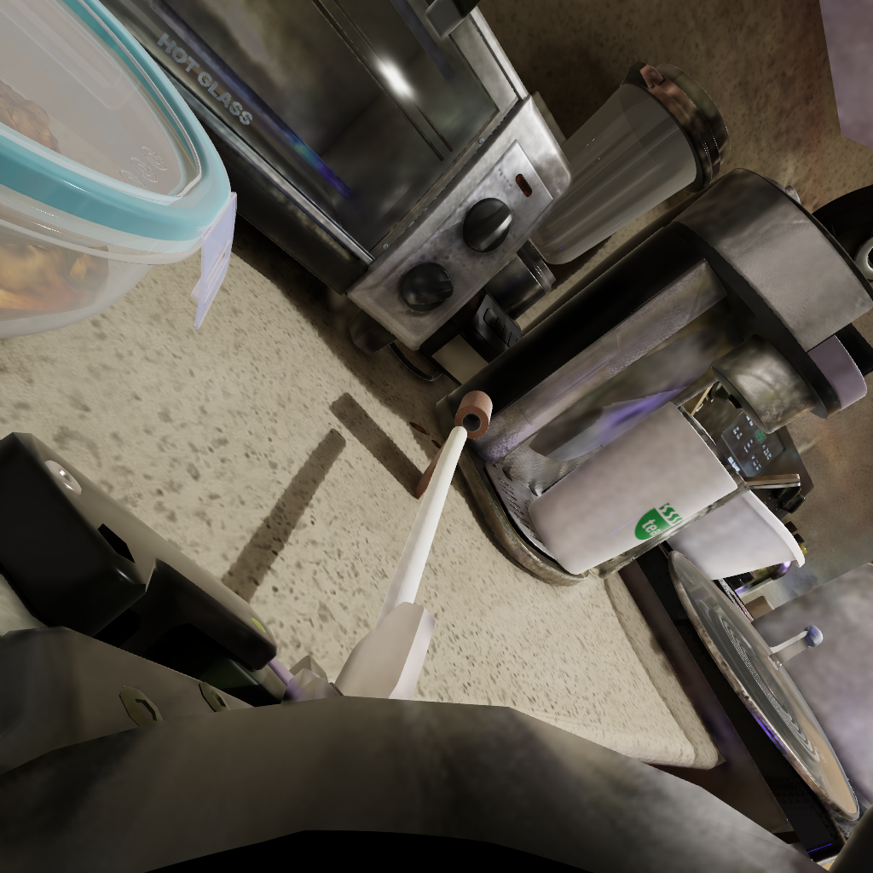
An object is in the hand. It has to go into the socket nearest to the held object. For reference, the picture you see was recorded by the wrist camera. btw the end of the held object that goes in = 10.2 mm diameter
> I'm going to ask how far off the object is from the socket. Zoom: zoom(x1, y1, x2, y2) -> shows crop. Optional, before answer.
zoom(400, 390, 500, 490)
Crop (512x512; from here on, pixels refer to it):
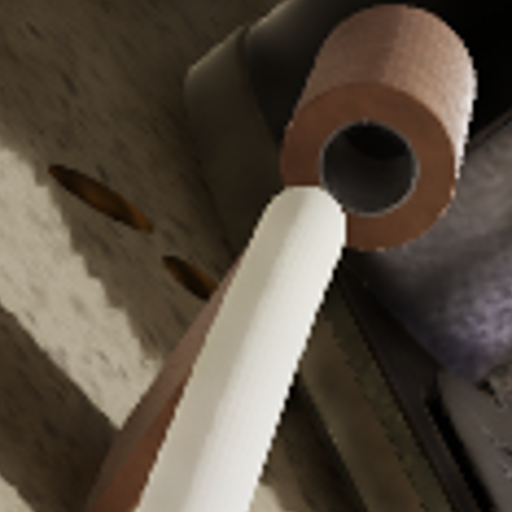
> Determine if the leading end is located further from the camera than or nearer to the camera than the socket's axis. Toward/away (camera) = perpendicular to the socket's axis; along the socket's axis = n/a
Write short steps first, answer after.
Leading end at (307, 221), socket at (368, 168)
Gap along the axis ≈ 13.9 mm
Pushed straight in, it lands at (319, 187)
Its miss has a component of 33.3 px further from the camera
Scale that way ≈ 7.74 px/mm
Offset = 33.3 / 7.74 = 4.3 mm
Final answer: further
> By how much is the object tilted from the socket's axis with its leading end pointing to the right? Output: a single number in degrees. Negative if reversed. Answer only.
+3
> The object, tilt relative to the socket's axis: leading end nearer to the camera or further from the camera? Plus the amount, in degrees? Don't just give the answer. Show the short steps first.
If it were straight, the object would be seen about 19° from end-on
It's seen about 22° from end-on
Its tail end leans 22 - 19 = 3° further from the camera, so its leading end points nearer to the camera
Final answer: nearer, 3°
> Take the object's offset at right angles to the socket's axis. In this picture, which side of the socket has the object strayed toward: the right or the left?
It has strayed toward the left.
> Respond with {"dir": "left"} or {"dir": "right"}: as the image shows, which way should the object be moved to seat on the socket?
{"dir": "right"}
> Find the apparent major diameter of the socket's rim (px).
93 px
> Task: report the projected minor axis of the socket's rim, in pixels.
88 px
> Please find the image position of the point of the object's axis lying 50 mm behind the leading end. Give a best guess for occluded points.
(227, 383)
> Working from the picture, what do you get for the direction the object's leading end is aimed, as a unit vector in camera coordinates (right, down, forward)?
[0.20, -0.34, 0.92]
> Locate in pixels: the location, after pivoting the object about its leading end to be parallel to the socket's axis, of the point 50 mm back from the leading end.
(256, 369)
